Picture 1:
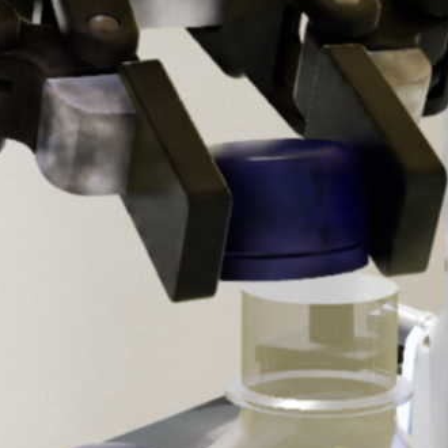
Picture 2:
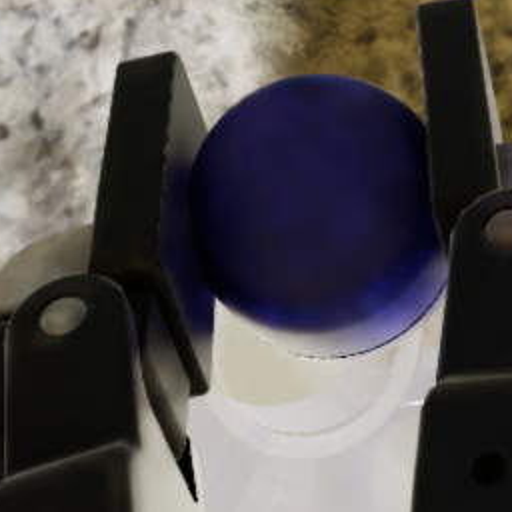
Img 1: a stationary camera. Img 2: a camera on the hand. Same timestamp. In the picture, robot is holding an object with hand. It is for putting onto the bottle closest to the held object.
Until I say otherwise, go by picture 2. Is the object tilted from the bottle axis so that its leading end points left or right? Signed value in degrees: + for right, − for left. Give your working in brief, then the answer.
Leading end at (338, 235)
20 mm back along its center line: (306, 192)
If it were straight, that would be at (301, 182)
The difference has a component of 5.7 px right
At about 8.81 px/mm, that's 5.7 / 8.81 = 0.6 mm
Its back end leans asin(0.6 / 20) = 2° that way, so its leading end points left
So: -2
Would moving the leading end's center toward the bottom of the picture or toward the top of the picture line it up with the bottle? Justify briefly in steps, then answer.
Leading end at (338, 235), bottle at (274, 298)
Gap along the axis ≈ 5.0 mm
Pushed straight on, it lands at (347, 247)
Its miss has a component of 48.9 px toward the top of the picture
Scale that way ≈ 7.83 px/mm
Offset = 48.9 / 7.83 = 6.2 mm
So: Down
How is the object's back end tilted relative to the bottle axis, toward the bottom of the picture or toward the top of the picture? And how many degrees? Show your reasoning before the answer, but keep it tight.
Leading end at (338, 235)
20 mm back along its center line: (306, 192)
If it were straight, that would be at (301, 182)
The difference has a component of 10.0 px toward the bottom of the picture
At about 8.62 px/mm, that's 10.0 / 8.62 = 1.2 mm
Its back end leans asin(1.2 / 20) = 3° that way, so its leading end points toward the top of the picture
So: 3 degrees down
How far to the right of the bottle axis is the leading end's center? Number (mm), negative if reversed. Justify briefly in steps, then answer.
Leading end at (338, 235), bottle at (274, 298)
Gap along the axis ≈ 5.0 mm
Pushed straight on, it lands at (347, 247)
Its miss has a component of 71.0 px right
Scale that way ≈ 7.8 px/mm
Offset = 71.0 / 7.8 = 9.1 mm
So: +9.1
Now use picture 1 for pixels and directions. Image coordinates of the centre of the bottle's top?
(320, 286)
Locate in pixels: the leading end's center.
(274, 266)
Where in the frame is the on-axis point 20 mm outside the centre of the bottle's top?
(319, 166)
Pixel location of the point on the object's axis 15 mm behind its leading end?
(270, 174)
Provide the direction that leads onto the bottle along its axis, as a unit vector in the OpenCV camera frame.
[0.00, 0.98, 0.21]
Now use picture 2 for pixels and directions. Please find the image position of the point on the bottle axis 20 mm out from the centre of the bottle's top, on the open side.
(230, 253)
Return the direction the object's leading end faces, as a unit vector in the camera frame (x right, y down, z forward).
[0.11, 0.40, 0.91]
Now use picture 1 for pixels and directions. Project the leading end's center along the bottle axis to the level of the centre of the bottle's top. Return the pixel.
(275, 296)
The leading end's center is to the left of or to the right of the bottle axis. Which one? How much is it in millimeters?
7.4 mm left
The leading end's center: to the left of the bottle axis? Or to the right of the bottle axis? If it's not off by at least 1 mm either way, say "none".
Left
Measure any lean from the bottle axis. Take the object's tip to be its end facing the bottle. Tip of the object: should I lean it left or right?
Left.
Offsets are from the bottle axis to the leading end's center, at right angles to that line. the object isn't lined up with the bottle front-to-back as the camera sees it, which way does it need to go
back, away from the camera
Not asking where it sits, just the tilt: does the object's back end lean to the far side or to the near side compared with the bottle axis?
Far side
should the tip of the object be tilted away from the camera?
yes
